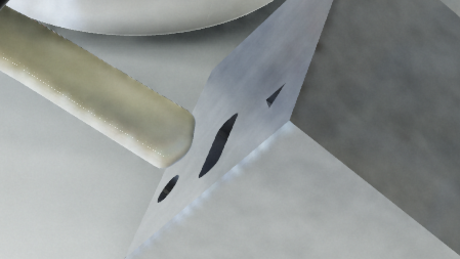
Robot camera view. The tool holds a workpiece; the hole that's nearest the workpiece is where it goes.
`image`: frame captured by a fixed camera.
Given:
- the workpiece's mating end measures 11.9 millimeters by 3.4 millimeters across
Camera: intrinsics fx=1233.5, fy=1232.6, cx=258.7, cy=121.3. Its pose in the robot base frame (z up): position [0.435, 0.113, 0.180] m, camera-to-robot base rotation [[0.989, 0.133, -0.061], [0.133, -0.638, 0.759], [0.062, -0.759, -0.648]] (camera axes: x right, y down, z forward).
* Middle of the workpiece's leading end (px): [190, 148]
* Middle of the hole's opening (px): [218, 144]
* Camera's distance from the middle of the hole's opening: 20.3 cm
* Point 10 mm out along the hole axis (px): [171, 108]
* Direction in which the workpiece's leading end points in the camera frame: [0.85, 0.52, 0.13]
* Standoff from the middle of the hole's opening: 3 mm
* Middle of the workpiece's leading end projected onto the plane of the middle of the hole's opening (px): [205, 159]
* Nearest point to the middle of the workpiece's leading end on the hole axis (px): [203, 133]
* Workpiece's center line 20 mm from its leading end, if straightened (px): [93, 74]

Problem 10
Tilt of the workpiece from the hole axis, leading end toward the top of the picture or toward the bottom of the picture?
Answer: Up

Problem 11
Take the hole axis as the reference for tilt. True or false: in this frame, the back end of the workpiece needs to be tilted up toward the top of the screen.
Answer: True

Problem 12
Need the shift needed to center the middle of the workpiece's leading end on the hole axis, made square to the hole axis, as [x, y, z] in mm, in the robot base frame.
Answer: [1.9, 1.3, 2.5]

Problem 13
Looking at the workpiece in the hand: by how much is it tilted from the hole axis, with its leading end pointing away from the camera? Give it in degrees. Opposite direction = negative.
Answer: -7

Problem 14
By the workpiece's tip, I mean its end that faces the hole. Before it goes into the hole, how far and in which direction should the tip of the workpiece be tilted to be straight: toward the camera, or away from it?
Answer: 7° away from the camera

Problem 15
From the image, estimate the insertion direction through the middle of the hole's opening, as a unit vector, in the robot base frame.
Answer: [0.82, -0.10, -0.57]

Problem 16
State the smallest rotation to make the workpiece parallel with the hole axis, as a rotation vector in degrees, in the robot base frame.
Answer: [2, 9, 1]

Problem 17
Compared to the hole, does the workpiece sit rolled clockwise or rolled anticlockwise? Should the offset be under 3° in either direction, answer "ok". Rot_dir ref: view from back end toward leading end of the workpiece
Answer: Clockwise

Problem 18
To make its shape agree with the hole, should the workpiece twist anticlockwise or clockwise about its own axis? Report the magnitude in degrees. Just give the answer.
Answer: 11° anticlockwise

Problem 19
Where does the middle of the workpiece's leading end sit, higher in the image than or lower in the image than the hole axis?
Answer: Lower

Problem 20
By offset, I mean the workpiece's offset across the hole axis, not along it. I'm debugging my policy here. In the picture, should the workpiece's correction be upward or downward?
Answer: Upward

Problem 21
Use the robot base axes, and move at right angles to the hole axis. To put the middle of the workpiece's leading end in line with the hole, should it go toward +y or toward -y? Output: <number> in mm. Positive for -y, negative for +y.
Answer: -1
